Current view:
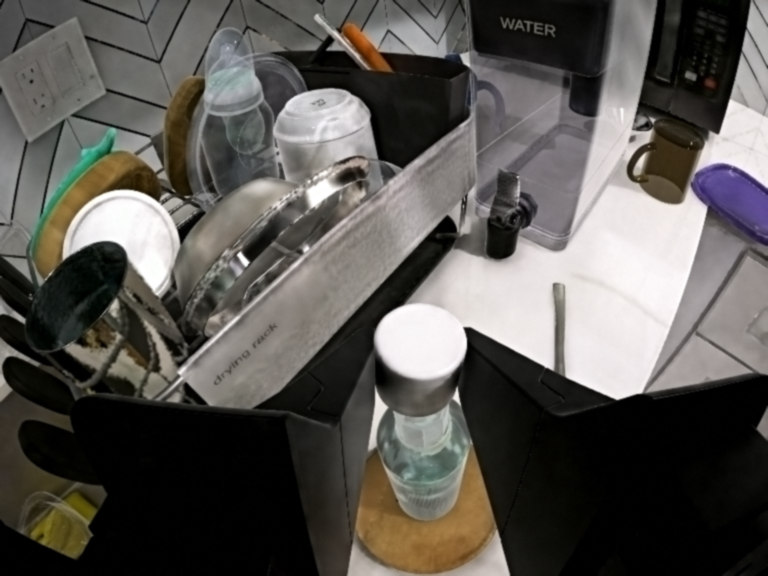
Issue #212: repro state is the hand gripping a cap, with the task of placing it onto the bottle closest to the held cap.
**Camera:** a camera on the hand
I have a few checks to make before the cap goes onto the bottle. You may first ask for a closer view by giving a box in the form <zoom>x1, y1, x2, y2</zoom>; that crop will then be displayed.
<zoom>360, 330, 500, 470</zoom>
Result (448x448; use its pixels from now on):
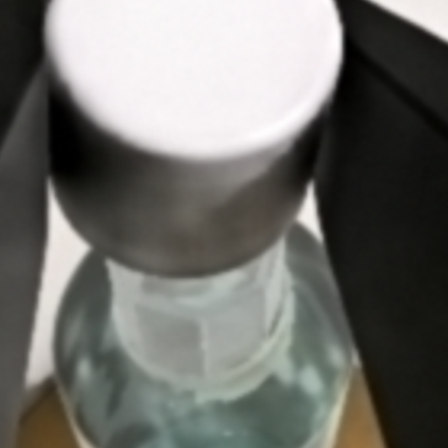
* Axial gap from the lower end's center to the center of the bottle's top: 16.1 mm
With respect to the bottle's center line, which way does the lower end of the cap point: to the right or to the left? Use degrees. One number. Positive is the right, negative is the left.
-6
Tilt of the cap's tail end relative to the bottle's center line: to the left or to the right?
Right
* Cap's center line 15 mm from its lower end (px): (190, 68)
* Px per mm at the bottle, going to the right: 10.1
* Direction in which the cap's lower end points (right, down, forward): [0.01, 0.68, 0.73]
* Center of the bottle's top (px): (194, 238)
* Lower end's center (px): (179, 162)
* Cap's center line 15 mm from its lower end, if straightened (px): (170, 71)
